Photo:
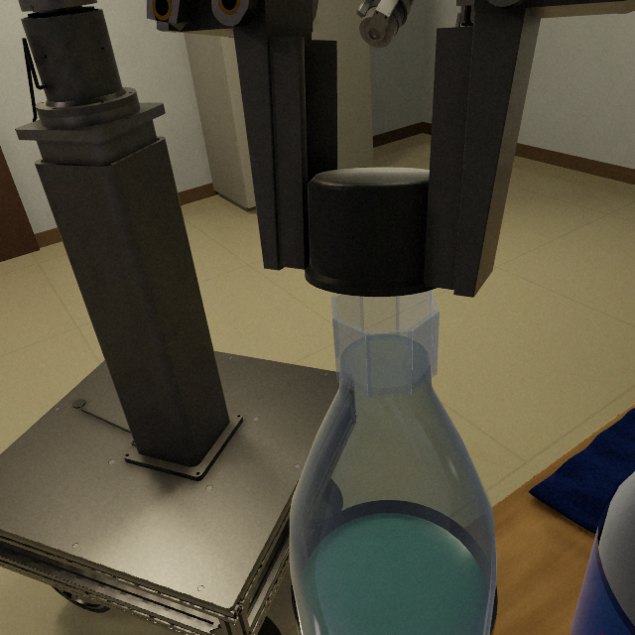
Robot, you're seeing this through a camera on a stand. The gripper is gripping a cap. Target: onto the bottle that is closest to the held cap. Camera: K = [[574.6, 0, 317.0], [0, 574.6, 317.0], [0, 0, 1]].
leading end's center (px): (376, 274)
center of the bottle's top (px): (383, 303)
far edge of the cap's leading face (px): (375, 255)
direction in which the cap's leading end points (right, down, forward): [0.03, 0.94, 0.35]
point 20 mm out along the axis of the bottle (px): (381, 238)
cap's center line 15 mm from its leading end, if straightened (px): (373, 221)
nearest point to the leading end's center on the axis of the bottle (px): (382, 267)
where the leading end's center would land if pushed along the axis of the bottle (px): (377, 310)

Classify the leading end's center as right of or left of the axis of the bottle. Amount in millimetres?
left, 1.9 mm

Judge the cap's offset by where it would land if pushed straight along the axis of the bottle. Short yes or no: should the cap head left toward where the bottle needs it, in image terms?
No

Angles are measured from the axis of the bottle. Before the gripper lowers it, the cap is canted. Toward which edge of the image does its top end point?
Right

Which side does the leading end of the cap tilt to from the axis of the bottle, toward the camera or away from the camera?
toward

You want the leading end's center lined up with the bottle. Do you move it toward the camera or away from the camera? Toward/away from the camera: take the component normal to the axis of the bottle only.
away
